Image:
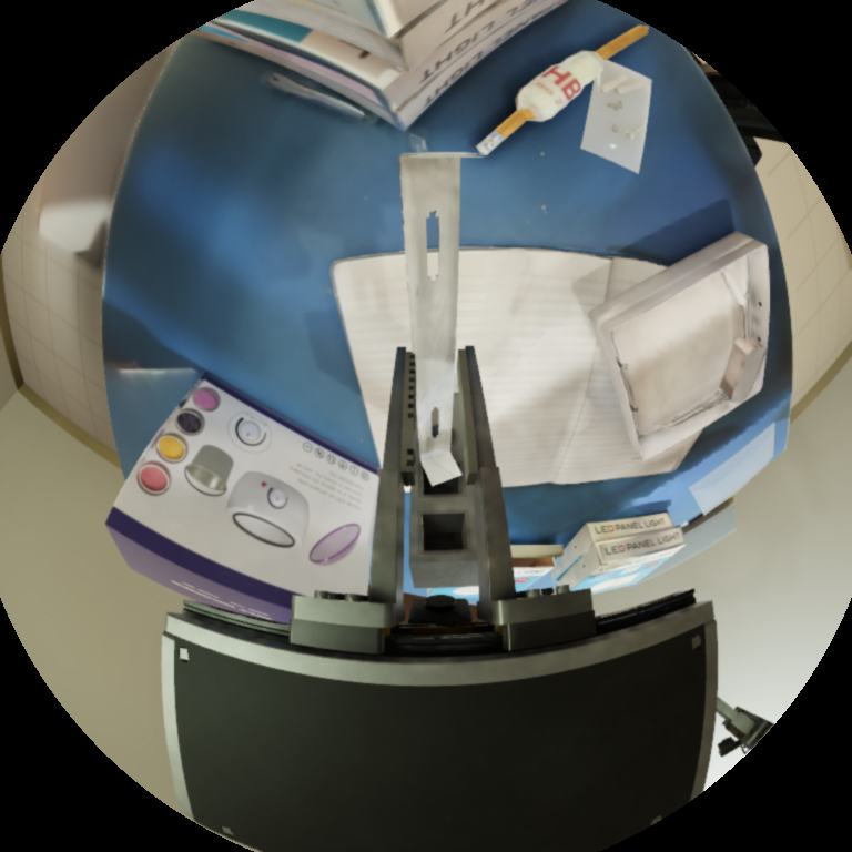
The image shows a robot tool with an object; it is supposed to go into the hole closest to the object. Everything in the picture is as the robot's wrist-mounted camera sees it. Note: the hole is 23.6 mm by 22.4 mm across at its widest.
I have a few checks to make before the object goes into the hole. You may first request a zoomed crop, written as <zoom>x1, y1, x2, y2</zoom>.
<zoom>340, 340, 490, 490</zoom>
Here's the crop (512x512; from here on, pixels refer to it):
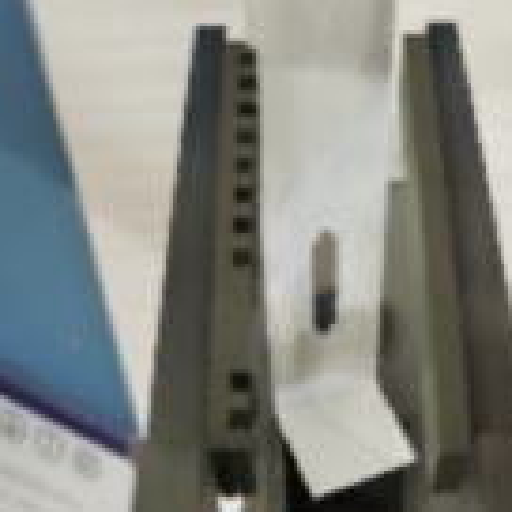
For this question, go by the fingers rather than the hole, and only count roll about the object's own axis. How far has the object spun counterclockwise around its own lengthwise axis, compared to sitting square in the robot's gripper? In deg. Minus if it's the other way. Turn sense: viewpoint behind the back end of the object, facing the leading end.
21.5
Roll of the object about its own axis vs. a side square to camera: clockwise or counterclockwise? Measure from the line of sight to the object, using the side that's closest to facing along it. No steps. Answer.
counterclockwise
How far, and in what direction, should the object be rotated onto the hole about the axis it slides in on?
21.0 degrees clockwise
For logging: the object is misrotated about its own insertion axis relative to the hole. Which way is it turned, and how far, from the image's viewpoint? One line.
counterclockwise 21.0 degrees
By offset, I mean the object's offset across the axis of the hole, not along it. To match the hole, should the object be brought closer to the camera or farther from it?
Closer
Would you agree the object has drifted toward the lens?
No
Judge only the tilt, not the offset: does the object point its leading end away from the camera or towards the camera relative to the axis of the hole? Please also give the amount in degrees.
7.5° away
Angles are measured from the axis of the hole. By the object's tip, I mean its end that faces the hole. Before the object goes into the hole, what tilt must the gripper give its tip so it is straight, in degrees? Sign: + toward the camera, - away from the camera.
+7.5°
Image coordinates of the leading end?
[345, 437]
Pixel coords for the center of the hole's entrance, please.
[347, 472]
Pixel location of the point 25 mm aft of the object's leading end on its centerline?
[346, 355]
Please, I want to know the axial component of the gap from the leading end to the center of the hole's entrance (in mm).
6.6
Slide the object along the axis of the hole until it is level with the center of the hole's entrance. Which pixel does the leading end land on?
[344, 460]
